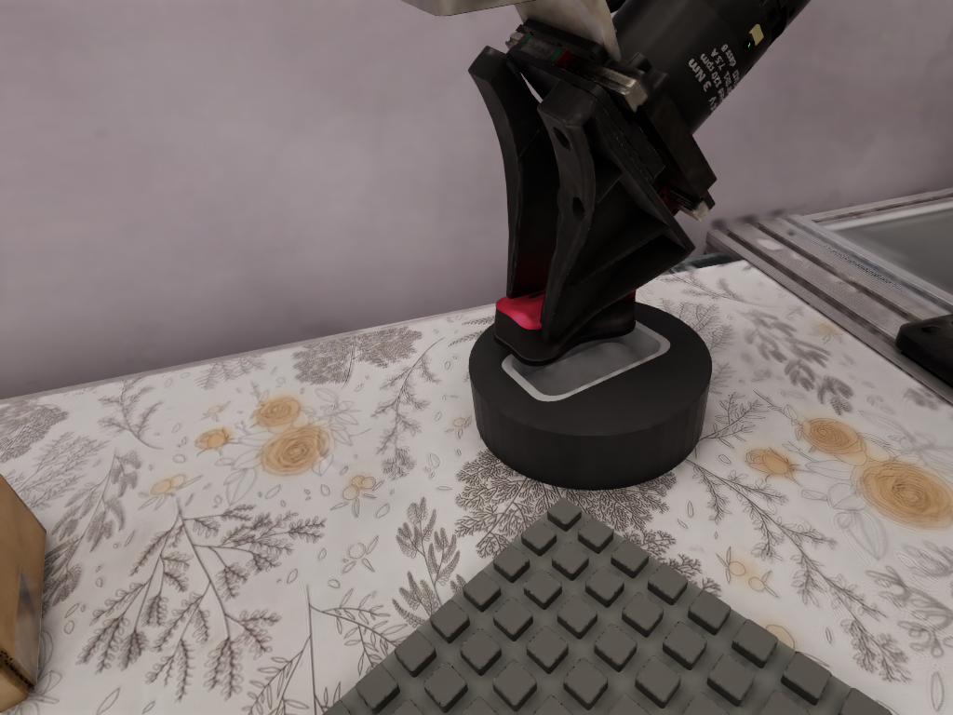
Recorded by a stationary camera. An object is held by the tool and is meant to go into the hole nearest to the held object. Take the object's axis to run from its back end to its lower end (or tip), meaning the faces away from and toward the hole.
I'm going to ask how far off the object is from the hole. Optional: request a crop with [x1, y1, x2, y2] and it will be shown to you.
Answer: [410, 160, 720, 470]
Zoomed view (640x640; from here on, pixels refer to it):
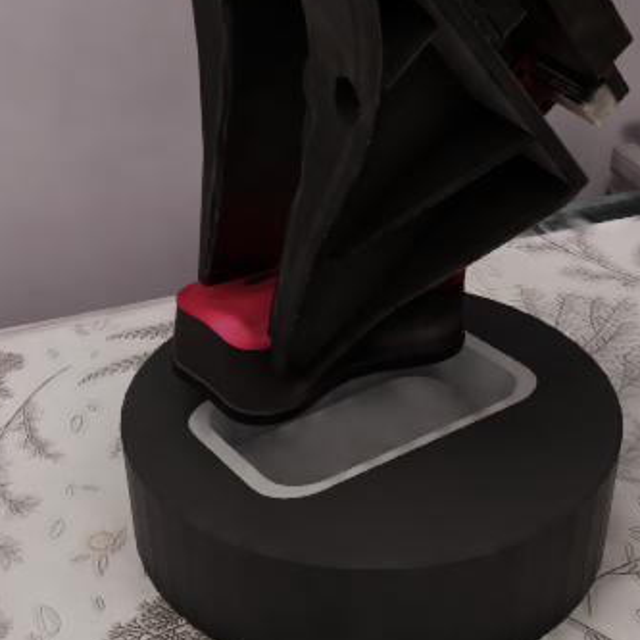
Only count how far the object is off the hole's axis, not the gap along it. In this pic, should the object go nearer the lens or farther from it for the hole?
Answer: Nearer
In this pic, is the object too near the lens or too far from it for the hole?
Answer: Too far
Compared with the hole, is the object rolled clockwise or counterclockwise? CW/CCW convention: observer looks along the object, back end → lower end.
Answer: counterclockwise
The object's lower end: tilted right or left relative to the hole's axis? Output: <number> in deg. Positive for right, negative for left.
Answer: -5
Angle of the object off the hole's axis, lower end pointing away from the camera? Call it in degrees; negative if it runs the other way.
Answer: -2
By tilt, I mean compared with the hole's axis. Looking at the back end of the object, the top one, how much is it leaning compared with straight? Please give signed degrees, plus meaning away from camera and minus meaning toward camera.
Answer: +2°
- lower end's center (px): [318, 355]
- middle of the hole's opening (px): [362, 399]
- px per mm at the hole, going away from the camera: 2.2
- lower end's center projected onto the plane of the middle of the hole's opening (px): [318, 382]
